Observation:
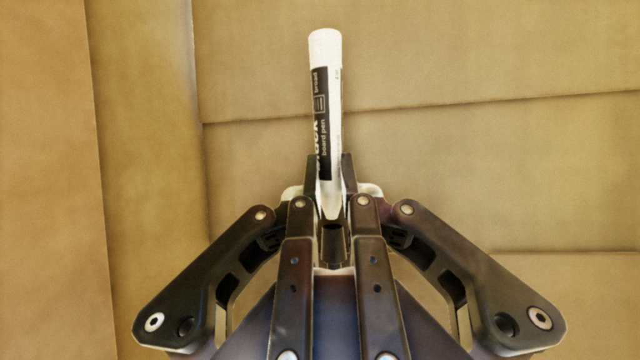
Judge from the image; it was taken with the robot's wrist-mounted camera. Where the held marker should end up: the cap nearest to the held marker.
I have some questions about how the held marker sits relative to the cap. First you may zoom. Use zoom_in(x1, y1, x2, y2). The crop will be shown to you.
zoom_in(280, 140, 390, 250)
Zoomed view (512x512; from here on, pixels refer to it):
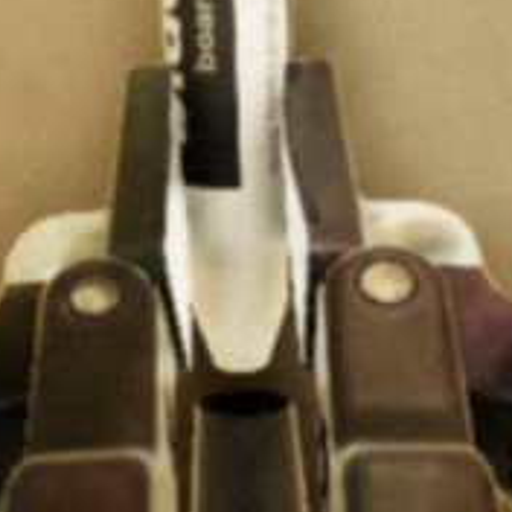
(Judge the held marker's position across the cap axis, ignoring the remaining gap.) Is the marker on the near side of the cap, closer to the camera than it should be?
Yes
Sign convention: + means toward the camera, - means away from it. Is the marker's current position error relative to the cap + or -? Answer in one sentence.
The error is +.
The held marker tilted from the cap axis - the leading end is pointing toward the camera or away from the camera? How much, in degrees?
12° away
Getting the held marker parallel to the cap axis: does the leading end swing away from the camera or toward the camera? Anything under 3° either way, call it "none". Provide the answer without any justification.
toward
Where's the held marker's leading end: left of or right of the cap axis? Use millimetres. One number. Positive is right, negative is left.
-0.2
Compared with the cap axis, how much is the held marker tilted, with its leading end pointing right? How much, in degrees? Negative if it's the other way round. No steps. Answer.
0
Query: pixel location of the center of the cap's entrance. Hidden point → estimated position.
[244, 404]
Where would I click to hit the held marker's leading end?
[241, 360]
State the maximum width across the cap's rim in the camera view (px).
94
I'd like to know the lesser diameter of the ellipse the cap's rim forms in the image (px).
25
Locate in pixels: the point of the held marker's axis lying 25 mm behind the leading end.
[234, 197]
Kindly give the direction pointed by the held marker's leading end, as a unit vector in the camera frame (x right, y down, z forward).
[0.05, 0.97, 0.25]
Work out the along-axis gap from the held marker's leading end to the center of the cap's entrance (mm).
7.6
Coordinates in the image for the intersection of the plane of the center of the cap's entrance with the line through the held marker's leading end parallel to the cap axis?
[243, 411]
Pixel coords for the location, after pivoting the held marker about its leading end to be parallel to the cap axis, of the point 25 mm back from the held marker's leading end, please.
[234, 192]
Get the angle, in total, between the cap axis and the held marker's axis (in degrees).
12
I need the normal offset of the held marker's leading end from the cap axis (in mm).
3.6
